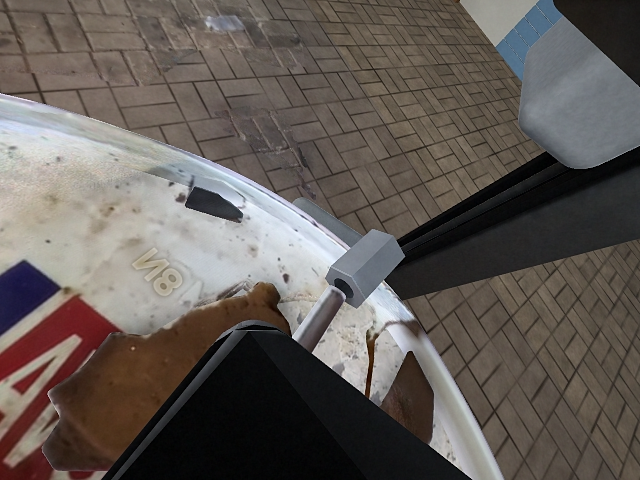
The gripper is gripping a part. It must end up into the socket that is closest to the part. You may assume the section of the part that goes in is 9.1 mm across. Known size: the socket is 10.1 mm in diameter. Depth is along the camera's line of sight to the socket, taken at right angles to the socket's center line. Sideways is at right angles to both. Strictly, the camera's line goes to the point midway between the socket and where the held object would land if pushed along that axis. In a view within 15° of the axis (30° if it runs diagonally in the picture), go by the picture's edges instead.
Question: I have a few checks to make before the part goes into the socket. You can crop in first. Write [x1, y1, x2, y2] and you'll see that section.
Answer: [280, 250, 390, 360]
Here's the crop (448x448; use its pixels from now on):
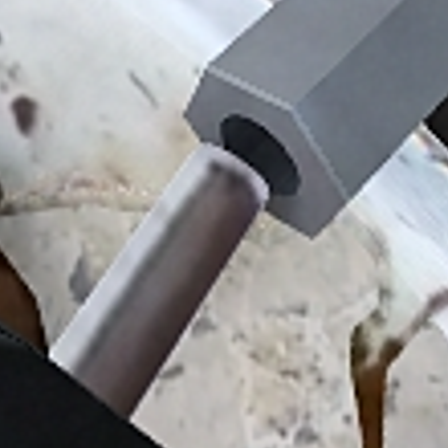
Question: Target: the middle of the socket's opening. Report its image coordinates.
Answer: (259, 155)
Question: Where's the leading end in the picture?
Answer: (235, 167)
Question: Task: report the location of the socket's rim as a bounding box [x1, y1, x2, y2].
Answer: [221, 114, 299, 196]
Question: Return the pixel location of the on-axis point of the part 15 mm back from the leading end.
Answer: (148, 297)
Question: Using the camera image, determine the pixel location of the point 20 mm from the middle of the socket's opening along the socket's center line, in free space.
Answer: (115, 297)
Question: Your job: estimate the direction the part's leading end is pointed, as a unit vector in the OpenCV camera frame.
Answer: [0.57, -0.75, 0.35]
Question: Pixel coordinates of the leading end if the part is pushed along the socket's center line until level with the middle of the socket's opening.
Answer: (244, 158)
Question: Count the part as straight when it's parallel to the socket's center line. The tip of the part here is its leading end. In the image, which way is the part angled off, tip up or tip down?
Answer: Tip up
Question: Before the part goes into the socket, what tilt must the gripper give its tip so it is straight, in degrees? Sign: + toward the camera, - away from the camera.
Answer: -12°
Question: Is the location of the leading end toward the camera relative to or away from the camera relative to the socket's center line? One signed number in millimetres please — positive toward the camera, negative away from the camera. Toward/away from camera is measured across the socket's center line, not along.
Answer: -2.7
